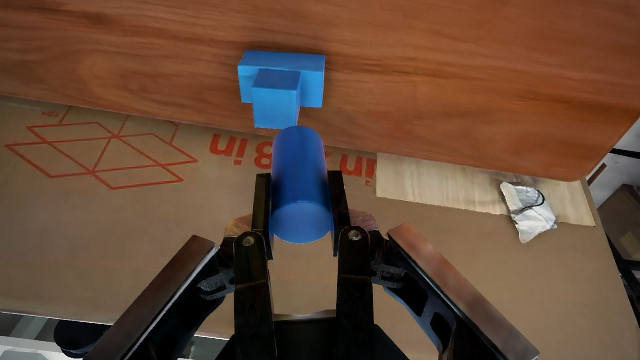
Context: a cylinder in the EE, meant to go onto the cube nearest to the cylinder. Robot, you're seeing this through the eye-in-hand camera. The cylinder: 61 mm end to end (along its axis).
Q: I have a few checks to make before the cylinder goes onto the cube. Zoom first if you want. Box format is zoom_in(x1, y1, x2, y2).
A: zoom_in(180, 30, 430, 280)
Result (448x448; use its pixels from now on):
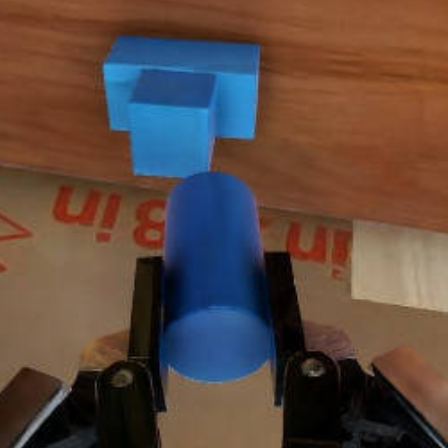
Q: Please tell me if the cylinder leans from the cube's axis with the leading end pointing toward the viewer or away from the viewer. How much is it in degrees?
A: Away, 2.7 deg
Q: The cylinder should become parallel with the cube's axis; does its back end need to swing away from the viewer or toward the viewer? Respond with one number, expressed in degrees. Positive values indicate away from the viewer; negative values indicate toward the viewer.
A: +2.7
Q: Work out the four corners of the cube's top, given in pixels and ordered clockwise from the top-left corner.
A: (126, 102), (209, 109), (208, 181), (132, 175)
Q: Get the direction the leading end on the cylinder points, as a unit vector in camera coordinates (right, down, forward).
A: [-0.07, -0.66, 0.75]
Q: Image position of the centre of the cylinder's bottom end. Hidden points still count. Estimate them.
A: (211, 208)
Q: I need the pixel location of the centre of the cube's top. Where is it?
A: (169, 143)
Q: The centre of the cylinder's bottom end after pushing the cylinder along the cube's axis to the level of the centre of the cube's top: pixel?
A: (220, 153)
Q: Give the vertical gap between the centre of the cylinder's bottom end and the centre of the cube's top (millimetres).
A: 34 mm
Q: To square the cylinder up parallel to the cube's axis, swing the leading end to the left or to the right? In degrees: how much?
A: Right, 7.0 deg
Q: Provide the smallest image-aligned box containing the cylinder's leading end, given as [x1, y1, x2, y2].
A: [165, 170, 256, 243]
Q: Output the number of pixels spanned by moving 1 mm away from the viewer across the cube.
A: 2.3
